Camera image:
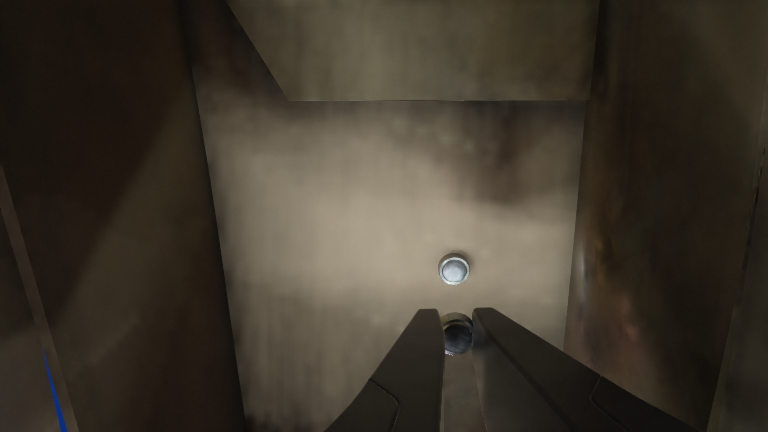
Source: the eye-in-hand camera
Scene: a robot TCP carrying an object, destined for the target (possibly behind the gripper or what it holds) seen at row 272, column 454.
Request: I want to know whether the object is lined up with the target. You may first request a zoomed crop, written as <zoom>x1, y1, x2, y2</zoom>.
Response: <zoom>330, 210, 530, 410</zoom>
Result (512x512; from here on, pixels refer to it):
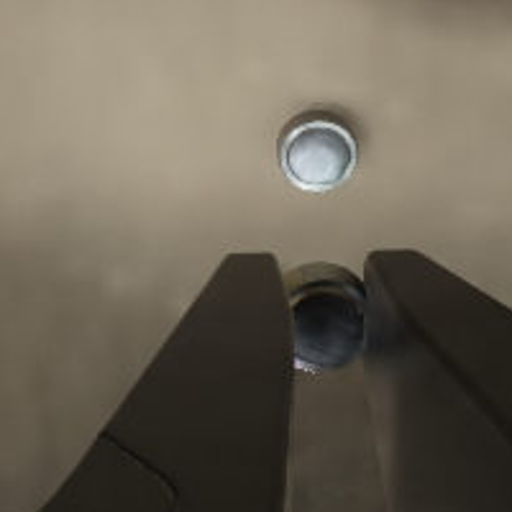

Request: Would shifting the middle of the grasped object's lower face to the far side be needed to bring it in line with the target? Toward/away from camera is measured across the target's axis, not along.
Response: Yes

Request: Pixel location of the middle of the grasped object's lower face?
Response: [317, 308]

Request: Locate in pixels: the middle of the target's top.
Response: [319, 159]

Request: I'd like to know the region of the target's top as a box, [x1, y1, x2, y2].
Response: [279, 122, 358, 194]

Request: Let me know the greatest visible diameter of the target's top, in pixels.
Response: 80 px

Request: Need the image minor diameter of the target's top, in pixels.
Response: 72 px

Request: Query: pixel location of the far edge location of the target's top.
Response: [326, 194]

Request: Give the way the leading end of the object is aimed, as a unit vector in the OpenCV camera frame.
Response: [0.01, -0.26, 0.97]

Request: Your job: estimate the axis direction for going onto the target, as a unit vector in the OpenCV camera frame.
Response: [0.03, -0.33, 0.95]

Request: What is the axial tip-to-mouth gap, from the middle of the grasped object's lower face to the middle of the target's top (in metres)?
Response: 0.0342 m

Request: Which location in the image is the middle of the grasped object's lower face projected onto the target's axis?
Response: [360, 335]

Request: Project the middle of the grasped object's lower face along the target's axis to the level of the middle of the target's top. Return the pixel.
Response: [286, 137]
